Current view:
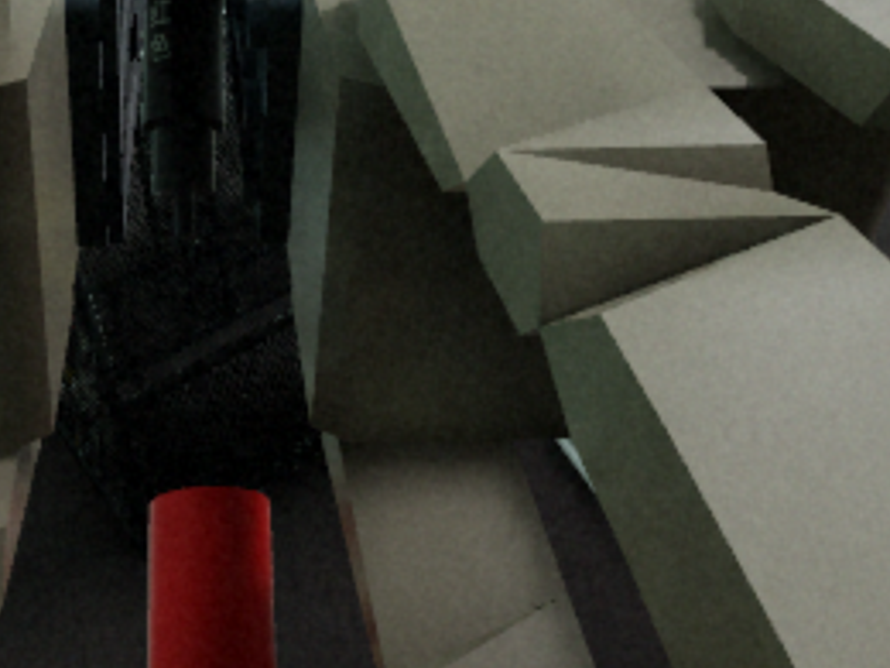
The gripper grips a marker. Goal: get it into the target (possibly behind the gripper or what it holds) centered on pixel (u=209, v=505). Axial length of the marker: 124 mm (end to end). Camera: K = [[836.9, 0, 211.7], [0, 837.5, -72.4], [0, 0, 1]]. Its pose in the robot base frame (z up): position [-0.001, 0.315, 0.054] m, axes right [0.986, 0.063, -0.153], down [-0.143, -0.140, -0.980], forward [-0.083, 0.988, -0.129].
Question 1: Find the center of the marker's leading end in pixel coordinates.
(183, 239)

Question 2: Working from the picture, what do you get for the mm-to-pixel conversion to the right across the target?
12.6

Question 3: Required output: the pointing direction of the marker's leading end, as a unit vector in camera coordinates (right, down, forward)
[0.02, 0.89, -0.46]

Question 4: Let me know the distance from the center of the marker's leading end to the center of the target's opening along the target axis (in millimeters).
23.7 mm

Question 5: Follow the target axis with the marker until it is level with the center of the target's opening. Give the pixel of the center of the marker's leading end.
(182, 513)

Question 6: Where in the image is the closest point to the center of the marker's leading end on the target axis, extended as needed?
(205, 229)

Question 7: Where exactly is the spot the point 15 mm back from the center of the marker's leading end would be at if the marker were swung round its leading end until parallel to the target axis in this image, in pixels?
(184, 118)

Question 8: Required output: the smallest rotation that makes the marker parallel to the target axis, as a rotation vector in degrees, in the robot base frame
[-22, -2, 3]

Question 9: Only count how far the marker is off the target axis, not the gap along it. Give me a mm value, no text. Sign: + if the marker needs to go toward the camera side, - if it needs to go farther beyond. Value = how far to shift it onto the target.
1.9

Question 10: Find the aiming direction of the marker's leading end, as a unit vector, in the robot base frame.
[-0.07, -0.57, -0.82]

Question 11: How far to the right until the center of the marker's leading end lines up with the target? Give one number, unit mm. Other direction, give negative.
2.2

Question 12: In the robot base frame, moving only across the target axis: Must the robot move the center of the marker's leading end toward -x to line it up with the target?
no

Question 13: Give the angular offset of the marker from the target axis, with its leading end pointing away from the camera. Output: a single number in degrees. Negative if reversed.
22

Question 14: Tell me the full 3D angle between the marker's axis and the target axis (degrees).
22°
